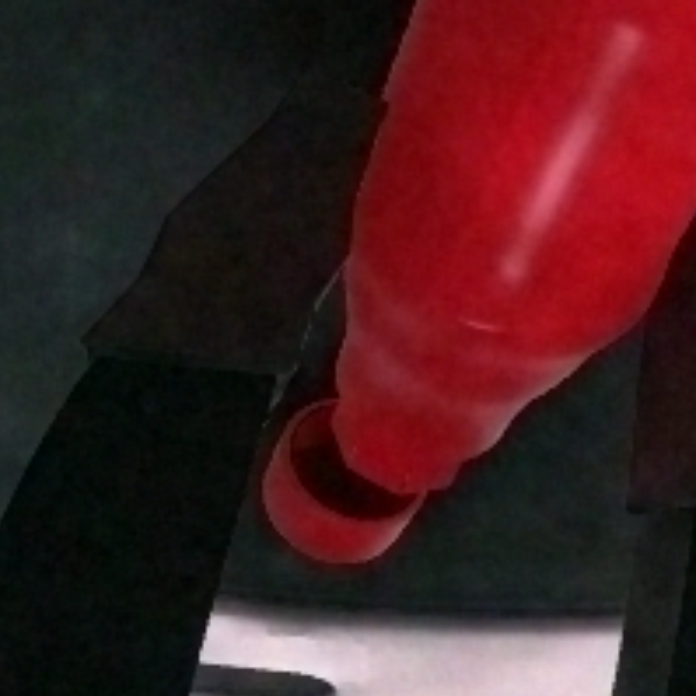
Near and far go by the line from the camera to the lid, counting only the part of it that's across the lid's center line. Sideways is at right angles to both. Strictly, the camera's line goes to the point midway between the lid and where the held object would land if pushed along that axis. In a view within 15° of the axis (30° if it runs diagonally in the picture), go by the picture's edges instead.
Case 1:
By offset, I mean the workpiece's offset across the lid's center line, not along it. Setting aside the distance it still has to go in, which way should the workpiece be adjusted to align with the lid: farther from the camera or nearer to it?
Farther

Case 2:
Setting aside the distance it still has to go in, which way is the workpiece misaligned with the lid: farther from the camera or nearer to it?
Nearer

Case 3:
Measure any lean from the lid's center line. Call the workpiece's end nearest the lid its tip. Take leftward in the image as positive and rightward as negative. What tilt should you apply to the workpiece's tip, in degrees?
3.4°
